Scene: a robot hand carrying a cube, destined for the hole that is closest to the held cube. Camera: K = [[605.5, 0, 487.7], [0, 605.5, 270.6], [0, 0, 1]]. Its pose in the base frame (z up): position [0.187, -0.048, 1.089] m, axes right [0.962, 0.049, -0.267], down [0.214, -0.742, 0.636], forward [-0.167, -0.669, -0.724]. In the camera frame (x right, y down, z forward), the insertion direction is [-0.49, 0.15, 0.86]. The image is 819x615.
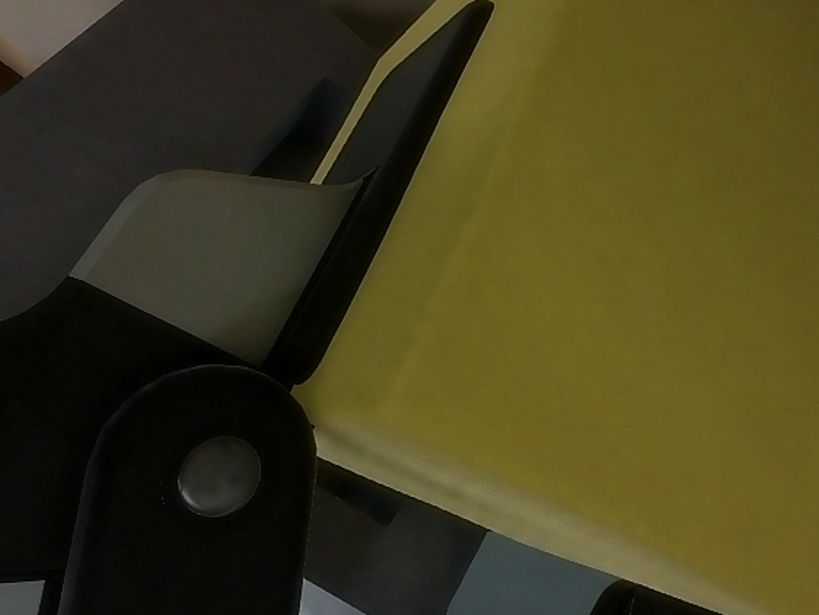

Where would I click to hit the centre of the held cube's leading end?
(447, 302)
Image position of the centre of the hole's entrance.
(354, 294)
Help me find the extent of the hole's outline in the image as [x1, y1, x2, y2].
[79, 74, 542, 529]
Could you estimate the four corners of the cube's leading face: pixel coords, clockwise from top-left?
(377, 60), (610, 243), (517, 541), (180, 398)
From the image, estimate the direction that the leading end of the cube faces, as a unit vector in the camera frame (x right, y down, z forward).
[-0.56, 0.15, 0.81]
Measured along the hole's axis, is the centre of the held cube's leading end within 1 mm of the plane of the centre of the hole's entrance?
no
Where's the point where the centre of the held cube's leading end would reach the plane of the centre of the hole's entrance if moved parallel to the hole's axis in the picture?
(404, 312)
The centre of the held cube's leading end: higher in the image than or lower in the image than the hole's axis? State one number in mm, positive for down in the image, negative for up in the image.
6.2
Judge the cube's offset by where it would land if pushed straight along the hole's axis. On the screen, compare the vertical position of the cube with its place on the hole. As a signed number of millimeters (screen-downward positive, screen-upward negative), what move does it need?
-6.2 mm
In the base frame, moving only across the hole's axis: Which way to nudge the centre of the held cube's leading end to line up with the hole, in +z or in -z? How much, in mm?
+z, 3.2 mm
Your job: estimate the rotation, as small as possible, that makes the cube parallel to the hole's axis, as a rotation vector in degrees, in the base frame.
[2, -4, 4]
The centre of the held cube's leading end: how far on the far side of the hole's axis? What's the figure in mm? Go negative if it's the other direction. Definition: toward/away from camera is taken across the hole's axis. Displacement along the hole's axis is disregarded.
8.6
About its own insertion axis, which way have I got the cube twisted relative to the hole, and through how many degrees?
Counterclockwise, through 9 degrees.
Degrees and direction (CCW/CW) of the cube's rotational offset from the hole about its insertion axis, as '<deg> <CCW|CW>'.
9 CCW
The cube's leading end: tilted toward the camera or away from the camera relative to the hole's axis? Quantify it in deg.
toward, 5°
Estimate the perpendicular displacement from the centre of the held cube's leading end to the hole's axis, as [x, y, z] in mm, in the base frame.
[-8.6, 5.3, 3.2]
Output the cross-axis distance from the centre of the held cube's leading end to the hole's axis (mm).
10.6 mm
